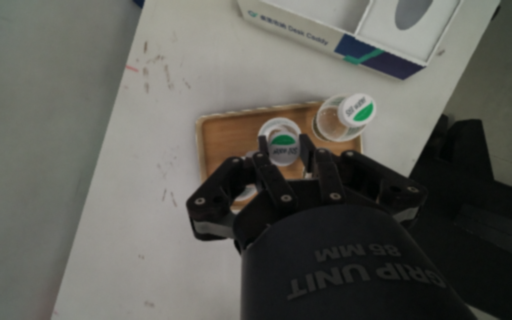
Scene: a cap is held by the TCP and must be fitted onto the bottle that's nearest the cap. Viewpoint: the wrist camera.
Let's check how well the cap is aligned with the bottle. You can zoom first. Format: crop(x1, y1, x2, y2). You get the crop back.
crop(240, 110, 340, 210)
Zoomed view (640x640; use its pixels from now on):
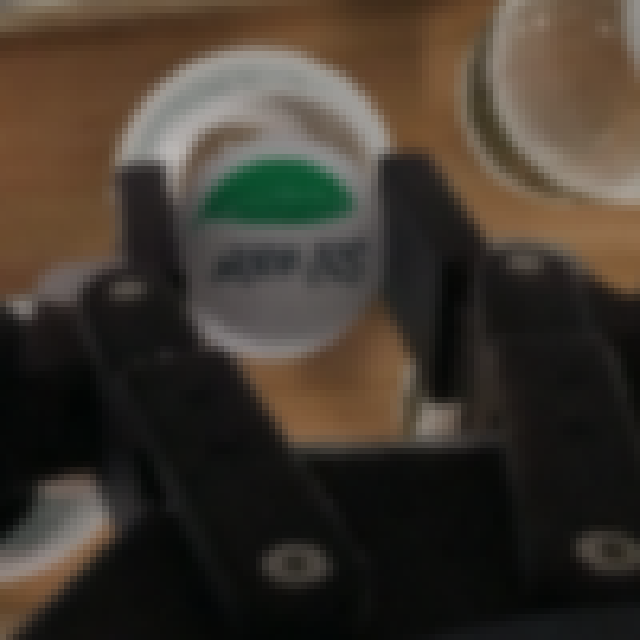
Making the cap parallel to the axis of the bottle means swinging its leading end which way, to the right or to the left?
right
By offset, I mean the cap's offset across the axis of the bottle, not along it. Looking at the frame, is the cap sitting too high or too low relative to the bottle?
Too low
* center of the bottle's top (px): [224, 185]
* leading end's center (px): [269, 255]
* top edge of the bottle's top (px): [224, 104]
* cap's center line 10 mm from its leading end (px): [277, 244]
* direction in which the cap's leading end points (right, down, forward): [0.00, 0.11, 0.99]
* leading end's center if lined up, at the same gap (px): [219, 184]
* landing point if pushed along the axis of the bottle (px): [272, 253]
